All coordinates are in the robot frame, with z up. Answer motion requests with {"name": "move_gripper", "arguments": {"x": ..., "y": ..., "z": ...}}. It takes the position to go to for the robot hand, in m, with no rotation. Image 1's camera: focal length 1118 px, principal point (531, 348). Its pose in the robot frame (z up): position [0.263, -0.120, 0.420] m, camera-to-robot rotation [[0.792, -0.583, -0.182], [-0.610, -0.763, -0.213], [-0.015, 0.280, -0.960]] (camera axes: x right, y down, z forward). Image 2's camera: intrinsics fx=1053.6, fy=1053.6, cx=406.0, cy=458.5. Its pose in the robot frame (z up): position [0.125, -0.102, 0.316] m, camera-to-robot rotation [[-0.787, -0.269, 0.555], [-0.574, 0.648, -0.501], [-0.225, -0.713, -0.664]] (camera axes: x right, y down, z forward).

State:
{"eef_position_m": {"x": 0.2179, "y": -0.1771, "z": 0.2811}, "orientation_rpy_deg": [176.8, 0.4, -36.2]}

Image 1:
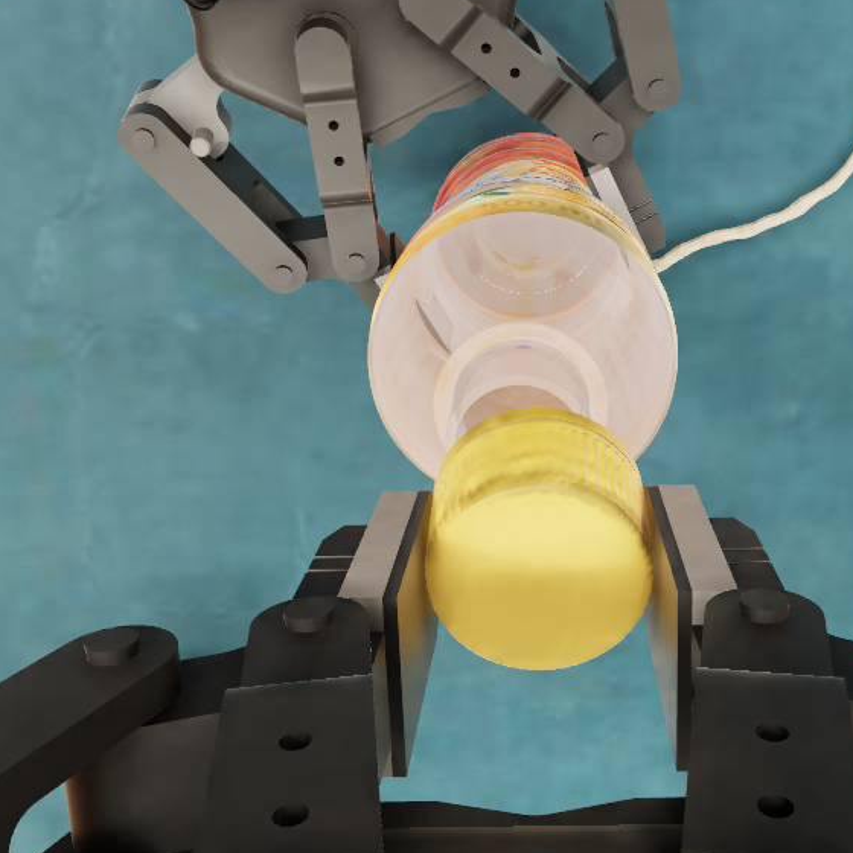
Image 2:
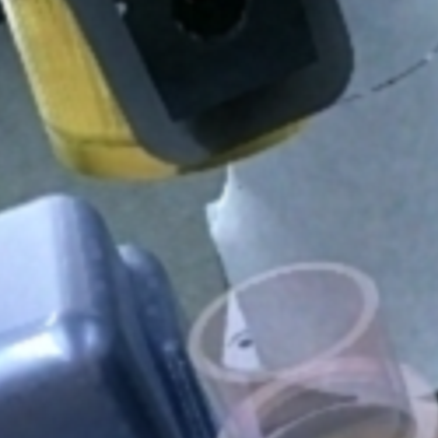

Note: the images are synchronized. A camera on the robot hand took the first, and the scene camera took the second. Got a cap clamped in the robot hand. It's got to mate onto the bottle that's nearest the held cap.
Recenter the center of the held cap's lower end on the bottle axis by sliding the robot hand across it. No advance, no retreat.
{"name": "move_gripper", "arguments": {"x": 0.2141, "y": -0.1763, "z": 0.2811}}
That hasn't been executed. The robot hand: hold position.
{"name": "move_gripper", "arguments": {"x": 0.2179, "y": -0.1771, "z": 0.2811}}
